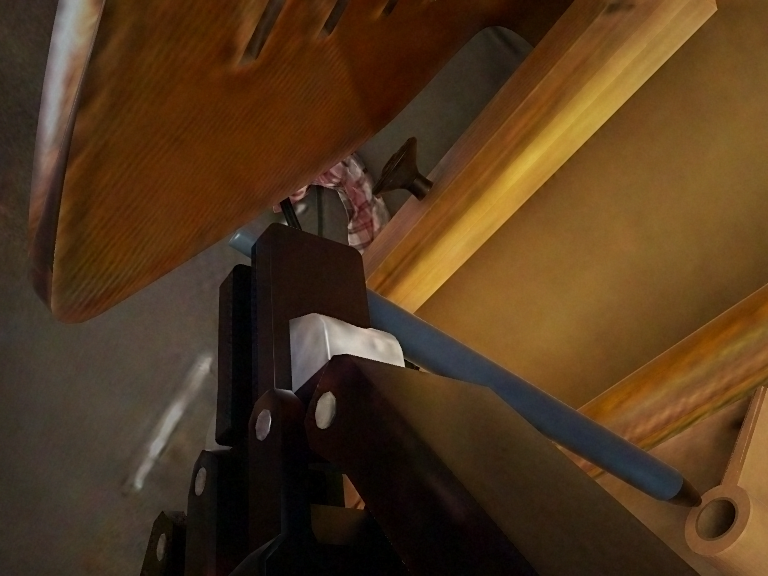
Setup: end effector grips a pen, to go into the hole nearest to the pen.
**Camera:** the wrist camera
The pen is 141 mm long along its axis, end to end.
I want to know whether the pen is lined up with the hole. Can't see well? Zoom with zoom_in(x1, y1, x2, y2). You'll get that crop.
zoom_in(560, 350, 760, 550)
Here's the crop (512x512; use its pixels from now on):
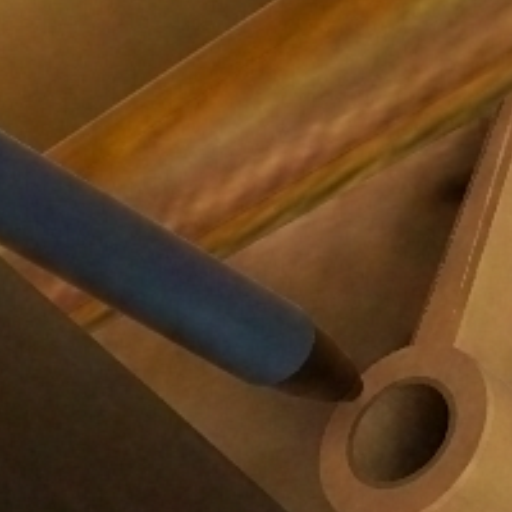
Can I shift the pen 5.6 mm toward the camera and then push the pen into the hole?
No. Swing the pen's rear end 5 degrees up in the image and 12 degrees away from the camera, pivoting on its leading end. Then make that move, and push it straight in.
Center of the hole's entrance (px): (400, 431)
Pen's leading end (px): (351, 388)
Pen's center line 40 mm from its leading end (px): (79, 232)
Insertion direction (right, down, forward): [0.79, 0.59, 0.13]
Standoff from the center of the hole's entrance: 3.1 mm
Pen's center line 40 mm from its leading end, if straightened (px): (62, 170)
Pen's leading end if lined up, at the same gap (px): (377, 414)
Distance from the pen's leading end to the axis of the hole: 5.6 mm
